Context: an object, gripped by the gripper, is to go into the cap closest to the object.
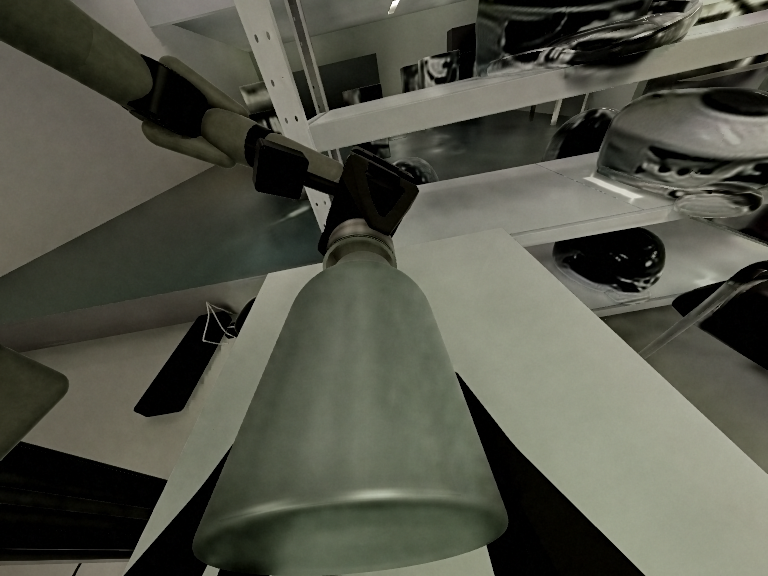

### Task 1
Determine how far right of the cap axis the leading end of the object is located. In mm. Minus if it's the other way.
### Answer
2
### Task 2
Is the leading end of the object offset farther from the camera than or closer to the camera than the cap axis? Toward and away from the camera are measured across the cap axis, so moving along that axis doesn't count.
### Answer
farther
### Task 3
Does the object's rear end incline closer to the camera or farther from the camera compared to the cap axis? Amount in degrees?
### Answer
7° closer
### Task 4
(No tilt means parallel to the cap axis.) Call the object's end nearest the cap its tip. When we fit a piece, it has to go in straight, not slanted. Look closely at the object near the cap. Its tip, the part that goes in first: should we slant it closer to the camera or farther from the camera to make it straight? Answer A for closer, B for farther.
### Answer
A
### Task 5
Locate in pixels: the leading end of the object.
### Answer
[363, 279]
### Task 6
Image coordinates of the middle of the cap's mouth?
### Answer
[360, 269]
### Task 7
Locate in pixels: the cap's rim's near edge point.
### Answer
[361, 239]
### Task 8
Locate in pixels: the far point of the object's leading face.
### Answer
[362, 303]
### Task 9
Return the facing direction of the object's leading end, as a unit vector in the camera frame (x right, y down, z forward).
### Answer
[-0.07, -0.56, 0.83]
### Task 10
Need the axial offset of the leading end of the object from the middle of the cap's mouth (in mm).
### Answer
7
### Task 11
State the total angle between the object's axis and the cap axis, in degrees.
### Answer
7
